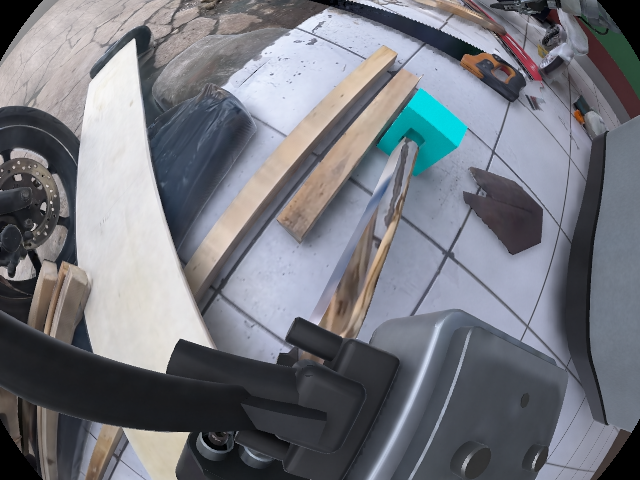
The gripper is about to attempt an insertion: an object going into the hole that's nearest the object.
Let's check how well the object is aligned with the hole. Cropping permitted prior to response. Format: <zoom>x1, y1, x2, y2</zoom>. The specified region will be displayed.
<zoom>330, 80, 500, 250</zoom>
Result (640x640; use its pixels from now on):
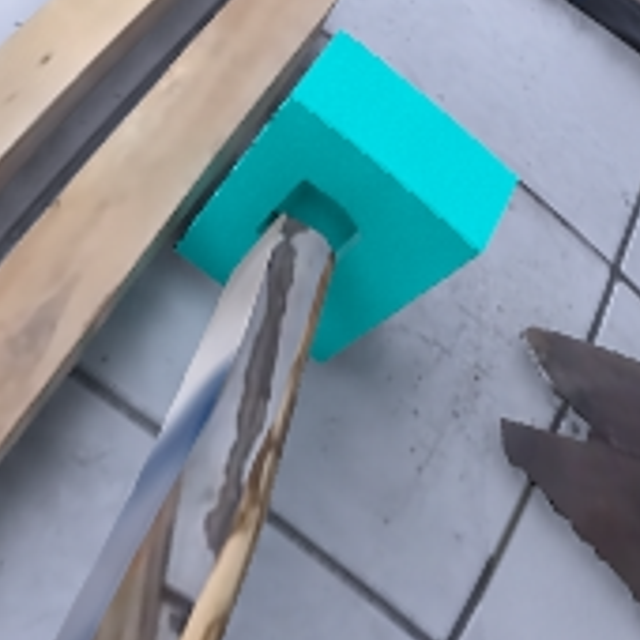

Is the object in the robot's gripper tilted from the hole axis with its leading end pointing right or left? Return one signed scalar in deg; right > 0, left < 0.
-9

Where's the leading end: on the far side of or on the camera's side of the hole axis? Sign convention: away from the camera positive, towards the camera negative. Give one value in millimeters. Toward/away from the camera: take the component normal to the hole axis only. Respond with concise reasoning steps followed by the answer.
Leading end at (285, 263), hole at (309, 231)
Gap along the axis ≈ 14.9 mm
Pushed straight in, it lands at (307, 230)
Its miss has a component of 0.1 px towards the camera
Scale that way ≈ 2.07 px/mm
Offset = 0.1 / 2.07 = 0.0 mm
Answer: 0.0

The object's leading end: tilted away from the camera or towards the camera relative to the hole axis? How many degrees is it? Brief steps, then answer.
If it were straight, the object would be seen about 54° from end-on
It's seen about 43° from end-on
Its rear end leans 54 - 43 = 11° towards the camera, so its leading end points away from the camera
Answer: away, 11 deg
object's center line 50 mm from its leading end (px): (240, 388)
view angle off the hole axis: 51 deg
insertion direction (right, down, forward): [0.58, -0.80, 0.15]
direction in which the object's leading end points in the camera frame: [0.42, -0.83, 0.35]
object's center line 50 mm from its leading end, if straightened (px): (200, 390)
